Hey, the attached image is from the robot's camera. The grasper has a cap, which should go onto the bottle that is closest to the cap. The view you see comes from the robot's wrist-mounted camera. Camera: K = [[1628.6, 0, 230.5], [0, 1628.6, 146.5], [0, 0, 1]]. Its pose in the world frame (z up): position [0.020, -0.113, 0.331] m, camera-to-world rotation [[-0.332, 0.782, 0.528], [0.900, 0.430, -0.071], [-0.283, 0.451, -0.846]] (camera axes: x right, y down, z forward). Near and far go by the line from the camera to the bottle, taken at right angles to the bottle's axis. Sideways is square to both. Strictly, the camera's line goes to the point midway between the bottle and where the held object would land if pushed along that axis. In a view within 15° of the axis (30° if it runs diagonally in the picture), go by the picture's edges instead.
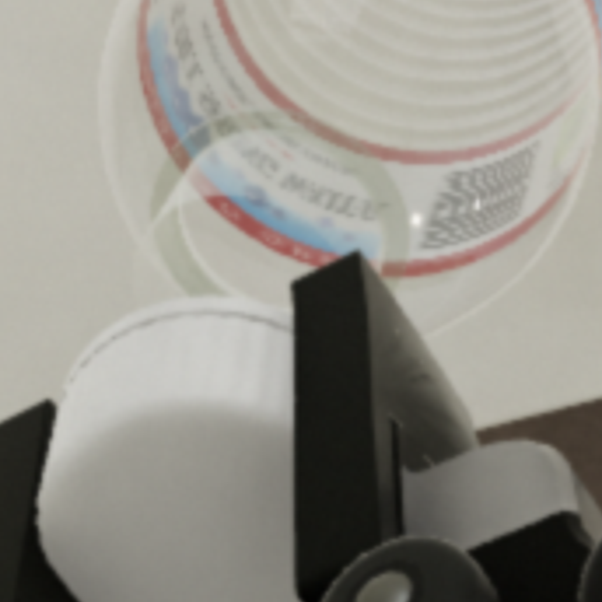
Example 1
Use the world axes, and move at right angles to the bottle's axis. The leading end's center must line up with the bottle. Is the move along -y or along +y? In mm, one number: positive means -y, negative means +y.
4
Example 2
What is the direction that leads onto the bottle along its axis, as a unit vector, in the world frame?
[0.00, 0.00, -1.00]
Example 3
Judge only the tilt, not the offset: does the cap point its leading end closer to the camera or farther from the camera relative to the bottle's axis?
farther
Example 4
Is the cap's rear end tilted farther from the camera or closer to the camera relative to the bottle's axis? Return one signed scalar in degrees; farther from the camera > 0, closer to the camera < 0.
-7
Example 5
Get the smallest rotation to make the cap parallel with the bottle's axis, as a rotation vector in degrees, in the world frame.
[11, 6, 0]
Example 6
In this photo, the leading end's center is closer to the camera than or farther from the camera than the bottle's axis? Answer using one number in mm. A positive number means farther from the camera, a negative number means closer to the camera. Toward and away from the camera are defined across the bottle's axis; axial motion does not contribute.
-5
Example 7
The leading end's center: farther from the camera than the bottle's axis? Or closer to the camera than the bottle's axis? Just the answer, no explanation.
closer
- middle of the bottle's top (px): (276, 233)
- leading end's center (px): (216, 431)
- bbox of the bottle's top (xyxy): [150, 113, 408, 345]
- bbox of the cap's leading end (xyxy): [58, 296, 374, 554]
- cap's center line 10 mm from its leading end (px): (208, 502)
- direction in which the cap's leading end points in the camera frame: [0.06, -0.44, 0.90]
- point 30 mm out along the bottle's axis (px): (195, 388)
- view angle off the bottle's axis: 34°
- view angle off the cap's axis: 36°
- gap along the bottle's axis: 40 mm
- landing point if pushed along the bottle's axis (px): (321, 215)
